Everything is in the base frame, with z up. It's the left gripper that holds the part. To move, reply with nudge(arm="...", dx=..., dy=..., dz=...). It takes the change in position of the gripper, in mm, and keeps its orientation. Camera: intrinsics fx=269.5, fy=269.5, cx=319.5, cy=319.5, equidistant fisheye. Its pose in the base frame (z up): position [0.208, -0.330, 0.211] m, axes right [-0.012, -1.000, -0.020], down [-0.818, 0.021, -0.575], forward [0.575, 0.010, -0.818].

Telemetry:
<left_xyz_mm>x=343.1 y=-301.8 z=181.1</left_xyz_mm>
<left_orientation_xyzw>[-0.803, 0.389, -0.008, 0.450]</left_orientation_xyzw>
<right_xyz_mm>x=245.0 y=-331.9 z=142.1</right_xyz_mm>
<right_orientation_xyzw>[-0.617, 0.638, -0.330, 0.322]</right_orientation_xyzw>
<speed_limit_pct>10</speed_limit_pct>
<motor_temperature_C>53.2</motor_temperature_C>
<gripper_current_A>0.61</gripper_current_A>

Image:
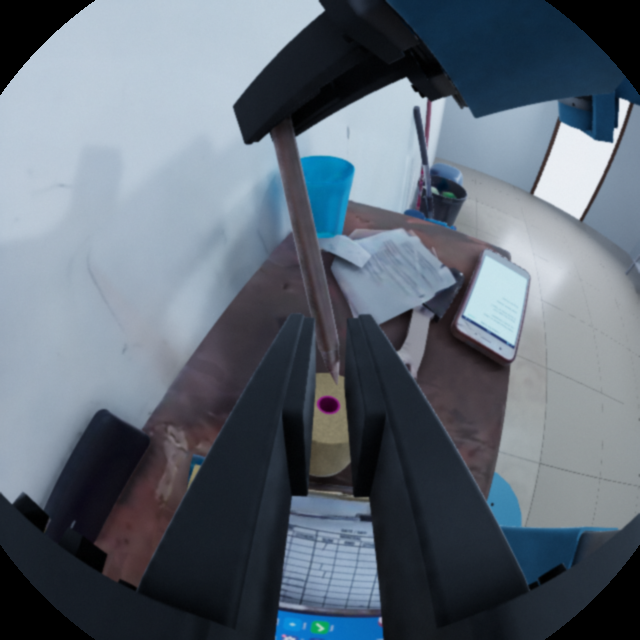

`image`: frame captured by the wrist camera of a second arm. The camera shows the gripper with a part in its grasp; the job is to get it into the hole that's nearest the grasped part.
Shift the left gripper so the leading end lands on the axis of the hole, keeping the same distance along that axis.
nudge(arm="left", dx=-0.3, dy=1.7, dz=0.4)
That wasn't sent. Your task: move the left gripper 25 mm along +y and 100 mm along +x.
nudge(arm="left", dx=100.0, dy=25.0, dz=0.0)
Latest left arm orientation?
[-0.803, 0.389, -0.008, 0.450]
